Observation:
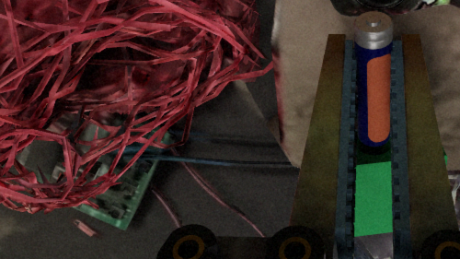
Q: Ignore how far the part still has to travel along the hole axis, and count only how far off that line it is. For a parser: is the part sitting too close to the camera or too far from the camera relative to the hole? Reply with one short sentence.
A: It is too close to the camera.
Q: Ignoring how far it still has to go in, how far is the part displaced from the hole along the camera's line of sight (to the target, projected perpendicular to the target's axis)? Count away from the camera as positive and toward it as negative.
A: -2.0 mm
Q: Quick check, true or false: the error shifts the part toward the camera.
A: True
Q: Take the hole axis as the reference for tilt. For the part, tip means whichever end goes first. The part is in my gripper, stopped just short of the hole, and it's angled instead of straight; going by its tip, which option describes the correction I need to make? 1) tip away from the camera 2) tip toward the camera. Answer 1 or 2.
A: 2
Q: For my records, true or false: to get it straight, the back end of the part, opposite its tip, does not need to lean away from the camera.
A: False
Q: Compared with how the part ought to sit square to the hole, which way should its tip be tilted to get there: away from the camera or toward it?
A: Toward it
